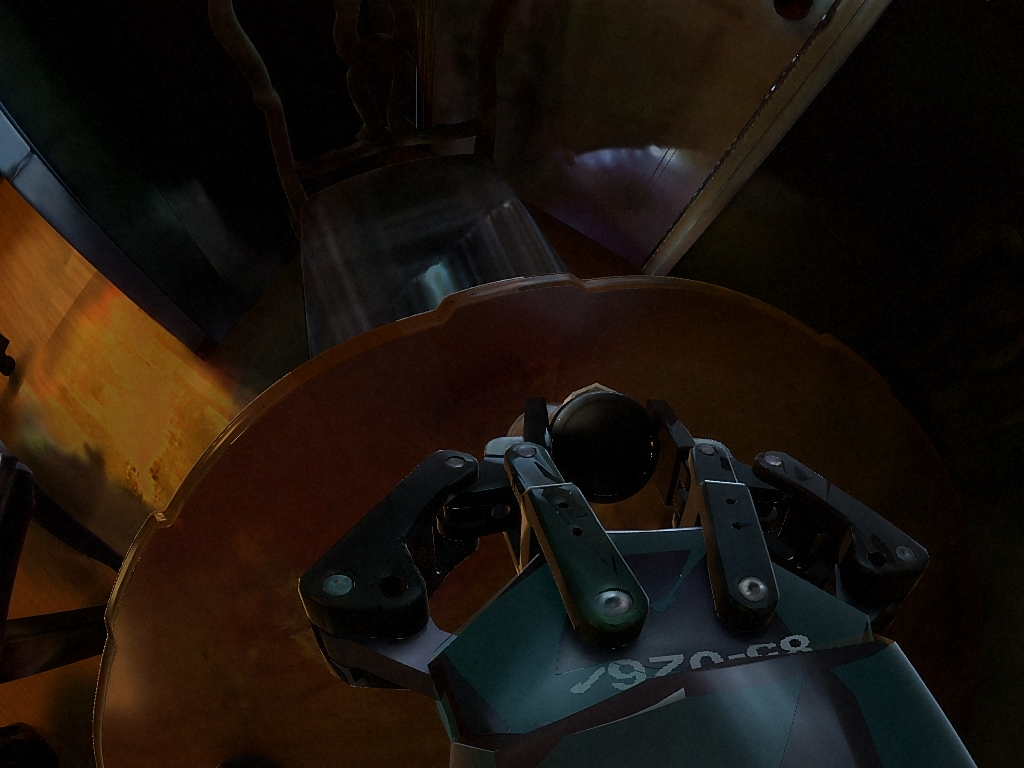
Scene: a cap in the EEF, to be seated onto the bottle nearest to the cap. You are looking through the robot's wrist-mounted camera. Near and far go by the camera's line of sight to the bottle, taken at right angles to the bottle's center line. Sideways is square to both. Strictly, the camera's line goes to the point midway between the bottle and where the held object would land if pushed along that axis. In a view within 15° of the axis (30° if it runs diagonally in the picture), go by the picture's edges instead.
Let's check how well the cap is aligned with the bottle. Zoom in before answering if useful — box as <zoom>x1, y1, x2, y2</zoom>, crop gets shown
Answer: <zoom>420, 330, 680, 590</zoom>
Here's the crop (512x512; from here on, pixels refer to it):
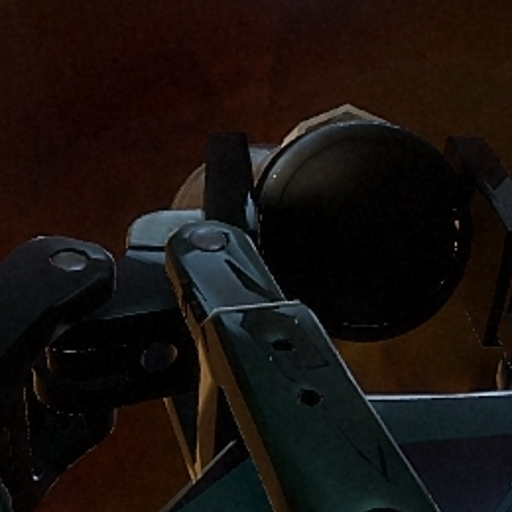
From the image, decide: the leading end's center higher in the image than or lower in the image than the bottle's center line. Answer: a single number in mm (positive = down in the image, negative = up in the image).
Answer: 7.8
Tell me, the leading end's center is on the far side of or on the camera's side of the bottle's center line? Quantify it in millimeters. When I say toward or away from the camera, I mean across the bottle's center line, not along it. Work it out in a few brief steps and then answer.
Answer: Leading end at (346, 223), bottle at (351, 172)
Gap along the axis ≈ 28.4 mm
Pushed straight on, it lands at (302, 246)
Its miss has a component of 81.0 px towards the camera
Scale that way ≈ 4.54 px/mm
Offset = 81.0 / 4.54 = 17.8 mm
=> camera's side, 17.8 mm
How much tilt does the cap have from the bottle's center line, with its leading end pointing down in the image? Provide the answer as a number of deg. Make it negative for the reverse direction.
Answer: -9
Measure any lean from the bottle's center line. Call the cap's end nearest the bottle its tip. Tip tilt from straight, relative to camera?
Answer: 14° away from the camera.
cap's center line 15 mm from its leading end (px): (365, 230)
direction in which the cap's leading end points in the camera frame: [-0.02, 0.04, 1.00]
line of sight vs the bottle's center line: 23 degrees
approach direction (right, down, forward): [-0.15, 0.29, 0.95]
